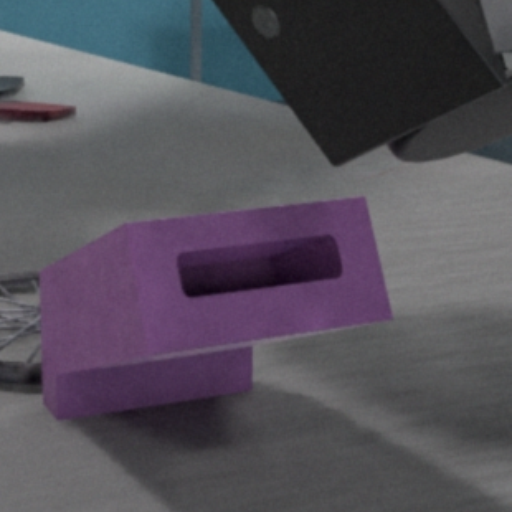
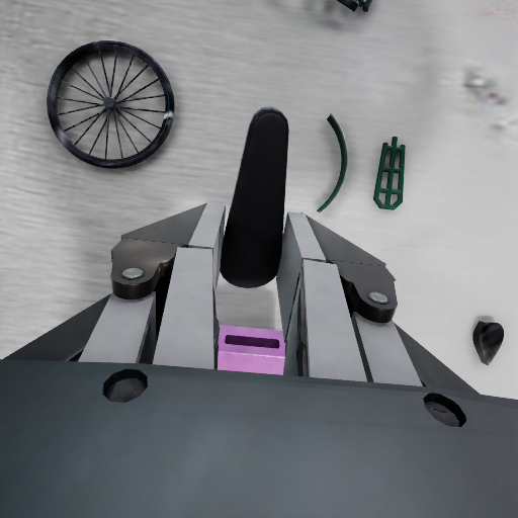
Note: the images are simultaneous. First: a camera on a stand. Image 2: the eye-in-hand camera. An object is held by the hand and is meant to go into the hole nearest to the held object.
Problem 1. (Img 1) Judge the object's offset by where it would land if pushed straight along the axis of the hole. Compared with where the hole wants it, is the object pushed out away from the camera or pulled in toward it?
Pushed out
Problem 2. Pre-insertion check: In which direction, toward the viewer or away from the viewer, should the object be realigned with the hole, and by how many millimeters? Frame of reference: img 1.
Toward the viewer, 7 mm
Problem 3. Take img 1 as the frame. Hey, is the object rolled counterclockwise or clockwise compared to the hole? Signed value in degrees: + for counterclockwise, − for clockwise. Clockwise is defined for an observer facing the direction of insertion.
6.2
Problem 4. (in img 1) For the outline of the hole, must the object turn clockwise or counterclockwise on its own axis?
clockwise
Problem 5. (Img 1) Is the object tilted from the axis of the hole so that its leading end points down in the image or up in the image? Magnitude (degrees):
12.0° down
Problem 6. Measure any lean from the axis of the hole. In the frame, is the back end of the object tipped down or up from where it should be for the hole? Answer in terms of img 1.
up
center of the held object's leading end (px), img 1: (431, 147)
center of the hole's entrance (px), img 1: (261, 265)
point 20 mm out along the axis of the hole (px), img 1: (338, 239)
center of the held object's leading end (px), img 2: (246, 286)
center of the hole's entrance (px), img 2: (252, 341)
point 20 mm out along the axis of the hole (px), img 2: (257, 305)
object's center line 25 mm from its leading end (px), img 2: (253, 232)
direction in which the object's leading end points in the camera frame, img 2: [-0.12, 0.78, 0.61]
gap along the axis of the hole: 34 mm
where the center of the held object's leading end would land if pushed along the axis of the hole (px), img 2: (239, 352)
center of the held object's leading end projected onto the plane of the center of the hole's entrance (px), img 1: (284, 209)
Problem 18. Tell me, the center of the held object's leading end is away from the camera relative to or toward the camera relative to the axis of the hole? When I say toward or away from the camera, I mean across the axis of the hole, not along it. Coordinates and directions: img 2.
toward
